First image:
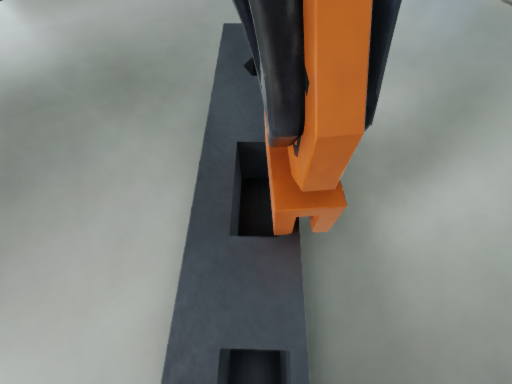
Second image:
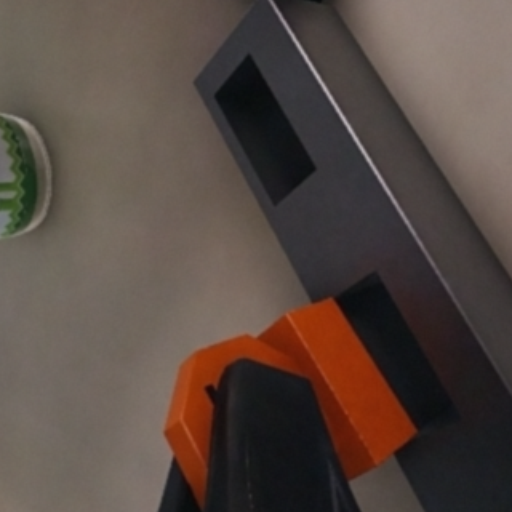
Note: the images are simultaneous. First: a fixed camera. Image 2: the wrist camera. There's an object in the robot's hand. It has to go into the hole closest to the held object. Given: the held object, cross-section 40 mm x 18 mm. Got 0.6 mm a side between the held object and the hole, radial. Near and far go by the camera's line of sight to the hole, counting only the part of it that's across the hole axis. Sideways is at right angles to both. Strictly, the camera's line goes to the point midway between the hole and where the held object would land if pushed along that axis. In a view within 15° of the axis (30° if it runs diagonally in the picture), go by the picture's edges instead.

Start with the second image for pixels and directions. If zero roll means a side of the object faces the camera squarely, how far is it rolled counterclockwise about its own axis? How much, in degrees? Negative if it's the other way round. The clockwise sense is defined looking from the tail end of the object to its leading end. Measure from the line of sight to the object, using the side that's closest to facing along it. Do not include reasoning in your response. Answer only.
4
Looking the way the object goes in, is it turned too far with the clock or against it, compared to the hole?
Against it
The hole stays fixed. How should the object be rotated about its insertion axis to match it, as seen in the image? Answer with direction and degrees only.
clockwise 4 degrees
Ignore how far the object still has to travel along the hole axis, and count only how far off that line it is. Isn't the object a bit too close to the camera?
No
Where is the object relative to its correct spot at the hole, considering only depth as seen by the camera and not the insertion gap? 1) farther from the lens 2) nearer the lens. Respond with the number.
1
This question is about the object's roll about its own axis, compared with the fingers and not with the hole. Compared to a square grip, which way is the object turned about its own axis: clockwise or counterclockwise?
counterclockwise
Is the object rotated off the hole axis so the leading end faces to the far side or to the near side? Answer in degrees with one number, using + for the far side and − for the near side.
4
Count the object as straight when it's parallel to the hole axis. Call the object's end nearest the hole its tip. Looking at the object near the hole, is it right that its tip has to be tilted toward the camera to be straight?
Yes
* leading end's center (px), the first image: (293, 181)
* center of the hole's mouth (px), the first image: (258, 183)
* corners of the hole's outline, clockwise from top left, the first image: (237, 141), (282, 142), (285, 237), (229, 235)
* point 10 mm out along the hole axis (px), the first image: (258, 169)
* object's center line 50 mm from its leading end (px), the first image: (317, 35)
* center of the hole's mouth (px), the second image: (389, 356)
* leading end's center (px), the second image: (350, 377)
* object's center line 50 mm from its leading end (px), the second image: (223, 447)
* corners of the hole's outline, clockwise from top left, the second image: (326, 302), (375, 269), (462, 419), (403, 443)
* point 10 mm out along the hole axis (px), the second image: (369, 368)
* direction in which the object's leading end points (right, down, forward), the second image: [0.62, -0.08, 0.78]
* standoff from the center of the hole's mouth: 2.2 mm
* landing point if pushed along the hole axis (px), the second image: (355, 374)
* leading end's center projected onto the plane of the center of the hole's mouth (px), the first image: (292, 184)
